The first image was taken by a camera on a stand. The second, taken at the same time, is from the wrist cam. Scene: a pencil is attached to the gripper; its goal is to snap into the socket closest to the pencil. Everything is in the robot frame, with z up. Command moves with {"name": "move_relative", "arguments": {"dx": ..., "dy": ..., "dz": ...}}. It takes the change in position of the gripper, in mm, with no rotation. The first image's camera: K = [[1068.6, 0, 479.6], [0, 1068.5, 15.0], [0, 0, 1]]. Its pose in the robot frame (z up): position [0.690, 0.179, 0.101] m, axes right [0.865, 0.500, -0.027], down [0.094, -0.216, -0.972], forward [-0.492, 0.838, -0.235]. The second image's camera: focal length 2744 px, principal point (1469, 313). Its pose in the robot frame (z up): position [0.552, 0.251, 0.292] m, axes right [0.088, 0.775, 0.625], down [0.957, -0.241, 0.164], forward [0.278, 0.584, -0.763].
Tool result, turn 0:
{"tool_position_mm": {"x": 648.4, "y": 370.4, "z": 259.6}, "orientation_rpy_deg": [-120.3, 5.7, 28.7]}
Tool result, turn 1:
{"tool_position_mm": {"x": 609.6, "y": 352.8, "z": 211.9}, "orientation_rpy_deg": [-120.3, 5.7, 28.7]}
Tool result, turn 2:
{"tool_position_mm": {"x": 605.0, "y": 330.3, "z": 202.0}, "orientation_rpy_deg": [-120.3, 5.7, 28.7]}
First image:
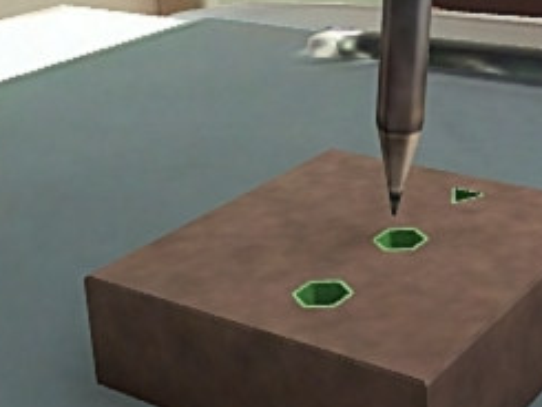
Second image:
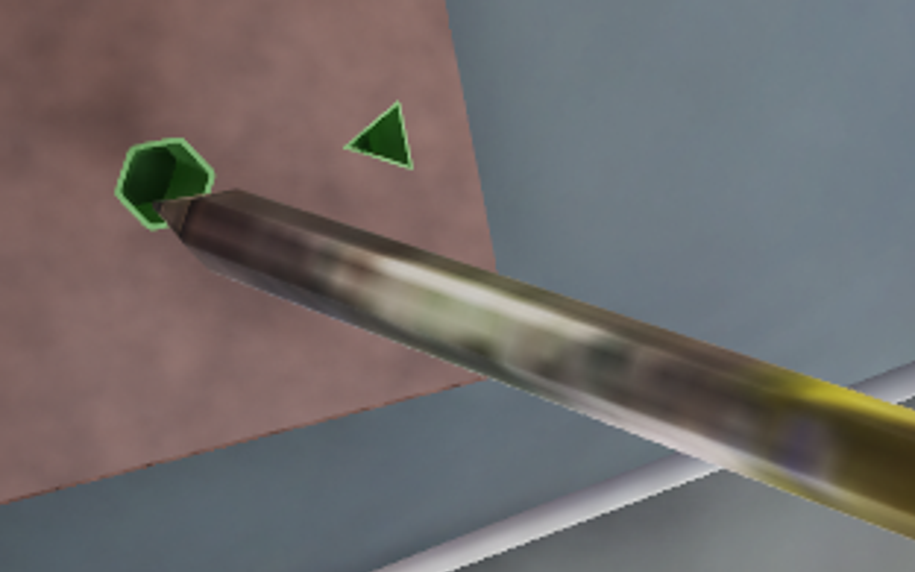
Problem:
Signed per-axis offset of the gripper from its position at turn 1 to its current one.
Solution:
{"x": -4.6, "y": -22.5, "z": -9.9}
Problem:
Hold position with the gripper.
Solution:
{"name": "move_relative", "arguments": {"dx": 0.0, "dy": 0.0, "dz": 0.0}}
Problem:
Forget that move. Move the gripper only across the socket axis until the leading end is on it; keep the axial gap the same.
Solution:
{"name": "move_relative", "arguments": {"dx": -0.7, "dy": 2.4, "dz": 0.0}}
